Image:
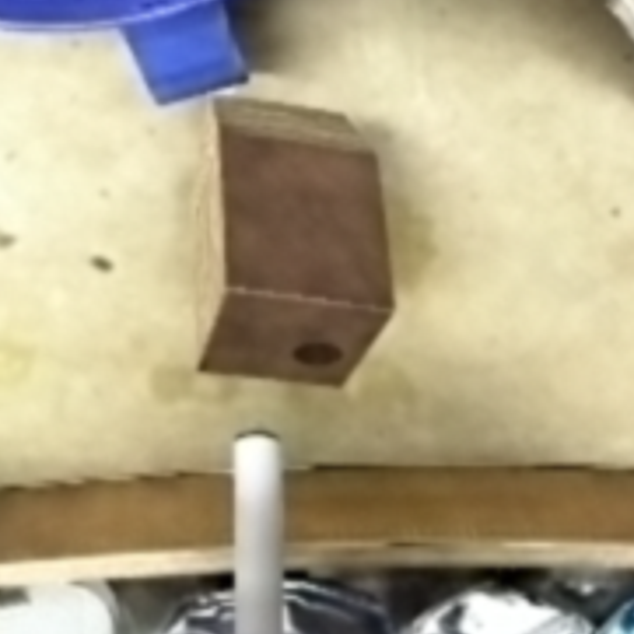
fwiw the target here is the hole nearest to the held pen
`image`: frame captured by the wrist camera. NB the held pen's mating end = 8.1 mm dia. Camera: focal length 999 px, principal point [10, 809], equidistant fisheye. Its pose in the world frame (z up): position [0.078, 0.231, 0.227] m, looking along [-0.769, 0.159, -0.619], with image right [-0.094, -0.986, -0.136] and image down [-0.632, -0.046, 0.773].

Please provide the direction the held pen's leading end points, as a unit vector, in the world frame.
[0.64, 0.01, -0.77]

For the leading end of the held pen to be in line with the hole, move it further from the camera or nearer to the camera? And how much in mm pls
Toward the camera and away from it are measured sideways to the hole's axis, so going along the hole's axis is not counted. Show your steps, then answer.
Leading end at [257, 437], hole at [317, 354]
Gap along the axis ≈ 19.1 mm
Pushed straight in, it lands at [254, 340]
Its miss has a component of 13.4 px nearer to the camera
Scale that way ≈ 2.55 px/mm
Offset = 13.4 / 2.55 = 5.3 mm
=> 5.3 mm further

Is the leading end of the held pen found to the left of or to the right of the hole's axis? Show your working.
Leading end at [257, 437], hole at [317, 354]
Gap along the axis ≈ 19.1 mm
Pushed straight in, it lands at [254, 340]
Its miss has a component of 62.4 px to the left
Scale that way ≈ 5.56 px/mm
Offset = 62.4 / 5.56 = 11.2 mm
=> left

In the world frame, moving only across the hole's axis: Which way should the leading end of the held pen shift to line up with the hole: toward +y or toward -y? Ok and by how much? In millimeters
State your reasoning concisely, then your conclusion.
Move to the right ≈ 11.2 mm, along [0.09, -0.99, 0.07]
Move further from the camera ≈ 5.3 mm, along [-0.78, -0.12, -0.61]
y: 11.2 × -0.99 + 5.3 × -0.12 = -11.7 mm
=> 11.7 mm -y

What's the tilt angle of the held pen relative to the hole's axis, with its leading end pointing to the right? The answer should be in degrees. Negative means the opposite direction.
0

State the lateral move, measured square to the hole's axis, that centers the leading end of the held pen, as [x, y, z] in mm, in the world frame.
[-3.1, -11.8, -2.4]

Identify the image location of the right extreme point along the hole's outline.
[342, 354]

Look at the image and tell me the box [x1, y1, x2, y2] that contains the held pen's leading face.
[233, 429, 280, 445]

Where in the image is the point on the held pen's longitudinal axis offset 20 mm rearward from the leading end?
[258, 549]

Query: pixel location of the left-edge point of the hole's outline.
[292, 354]

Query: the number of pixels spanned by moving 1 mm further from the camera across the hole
2.5
